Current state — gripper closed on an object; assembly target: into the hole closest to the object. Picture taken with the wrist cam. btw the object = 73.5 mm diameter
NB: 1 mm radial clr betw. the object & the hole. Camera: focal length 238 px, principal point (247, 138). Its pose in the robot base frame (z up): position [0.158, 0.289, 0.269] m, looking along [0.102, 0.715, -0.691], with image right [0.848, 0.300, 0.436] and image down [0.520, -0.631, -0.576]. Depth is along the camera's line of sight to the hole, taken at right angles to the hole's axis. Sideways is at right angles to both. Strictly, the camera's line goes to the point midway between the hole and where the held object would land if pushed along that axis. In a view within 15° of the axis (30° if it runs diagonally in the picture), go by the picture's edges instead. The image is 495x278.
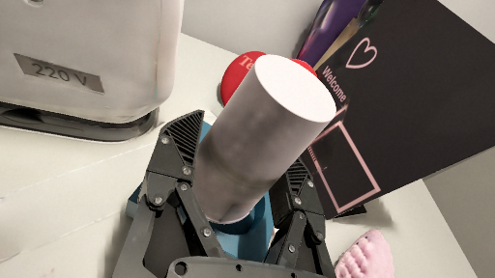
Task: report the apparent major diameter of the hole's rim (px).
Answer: 77 px

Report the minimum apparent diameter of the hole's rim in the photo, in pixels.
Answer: 65 px

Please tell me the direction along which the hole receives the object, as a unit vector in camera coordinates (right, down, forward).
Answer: [-0.44, 0.58, 0.69]

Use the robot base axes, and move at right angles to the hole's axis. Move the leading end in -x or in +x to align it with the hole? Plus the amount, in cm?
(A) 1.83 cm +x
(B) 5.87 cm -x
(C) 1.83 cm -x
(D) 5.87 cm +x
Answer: A

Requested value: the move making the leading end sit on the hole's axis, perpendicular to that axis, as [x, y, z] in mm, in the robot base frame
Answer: [18.3, 7.7, 0.0]

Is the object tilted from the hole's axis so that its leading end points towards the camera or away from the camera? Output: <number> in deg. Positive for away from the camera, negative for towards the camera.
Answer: -1

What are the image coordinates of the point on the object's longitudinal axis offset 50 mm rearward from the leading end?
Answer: (243, 153)

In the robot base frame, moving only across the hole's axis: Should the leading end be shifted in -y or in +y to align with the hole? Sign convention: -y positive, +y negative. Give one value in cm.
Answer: -0.77

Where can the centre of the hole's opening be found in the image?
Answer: (232, 195)

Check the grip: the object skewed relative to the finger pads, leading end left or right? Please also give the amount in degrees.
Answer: 0°

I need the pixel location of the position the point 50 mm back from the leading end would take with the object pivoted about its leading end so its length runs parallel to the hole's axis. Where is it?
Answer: (243, 154)

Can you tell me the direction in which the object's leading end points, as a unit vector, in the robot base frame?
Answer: [0.01, -0.03, -1.00]

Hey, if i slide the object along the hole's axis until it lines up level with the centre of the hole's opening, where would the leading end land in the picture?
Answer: (213, 192)

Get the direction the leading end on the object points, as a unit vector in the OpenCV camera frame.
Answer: [-0.44, 0.60, 0.67]

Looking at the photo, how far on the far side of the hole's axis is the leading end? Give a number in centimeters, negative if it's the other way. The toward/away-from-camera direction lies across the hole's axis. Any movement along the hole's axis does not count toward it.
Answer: -1.19

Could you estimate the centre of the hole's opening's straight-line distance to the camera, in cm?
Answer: 24.3 cm
